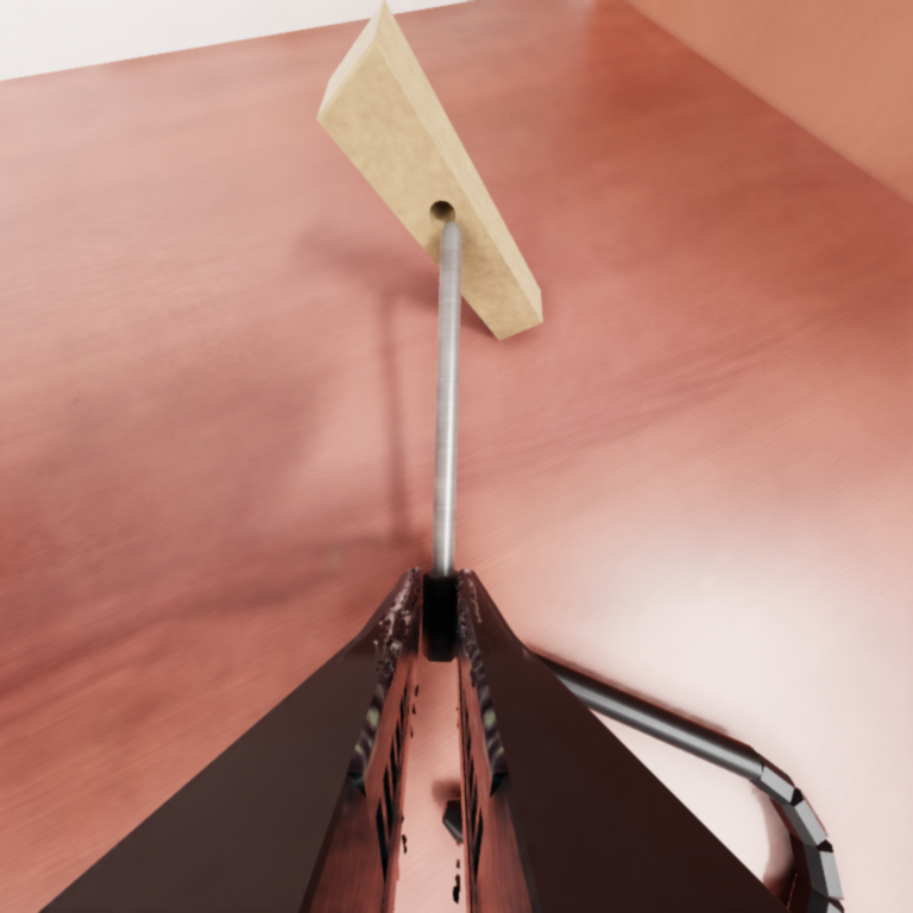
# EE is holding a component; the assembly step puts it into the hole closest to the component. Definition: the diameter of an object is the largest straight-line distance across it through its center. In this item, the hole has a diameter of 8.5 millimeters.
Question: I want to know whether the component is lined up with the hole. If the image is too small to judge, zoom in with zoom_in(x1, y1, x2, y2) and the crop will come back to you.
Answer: zoom_in(370, 170, 530, 330)
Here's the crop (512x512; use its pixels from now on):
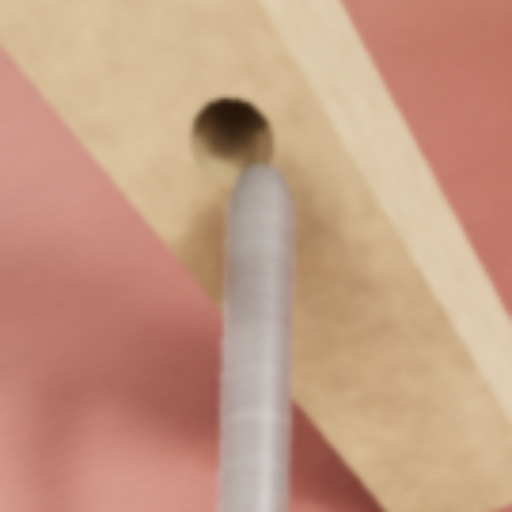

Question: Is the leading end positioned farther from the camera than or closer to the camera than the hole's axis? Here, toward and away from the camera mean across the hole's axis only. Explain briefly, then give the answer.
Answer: Leading end at [262, 182], hole at [232, 144]
Gap along the axis ≈ 3.0 mm
Pushed straight in, it lands at [263, 162]
Its miss has a component of 13.6 px farther from the camera
Scale that way ≈ 10.35 px/mm
Offset = 13.6 / 10.35 = 1.3 mm
Answer: Farther

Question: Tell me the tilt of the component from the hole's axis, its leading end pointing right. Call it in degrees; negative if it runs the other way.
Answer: -3

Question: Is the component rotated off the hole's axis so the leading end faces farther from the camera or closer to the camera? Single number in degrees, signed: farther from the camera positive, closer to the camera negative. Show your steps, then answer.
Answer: If it were straight, the component would be seen about 34° from end-on
It's seen about 50° from end-on
Its rear end leans 50 - 34 = 16° farther from the camera, so its leading end points closer to the camera
Answer: -16
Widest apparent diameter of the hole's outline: 91 px
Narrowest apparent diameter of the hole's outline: 82 px
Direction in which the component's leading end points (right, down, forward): [0.02, -1.00, 0.06]
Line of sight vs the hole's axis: 33°
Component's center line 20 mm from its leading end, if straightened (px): [252, 328]
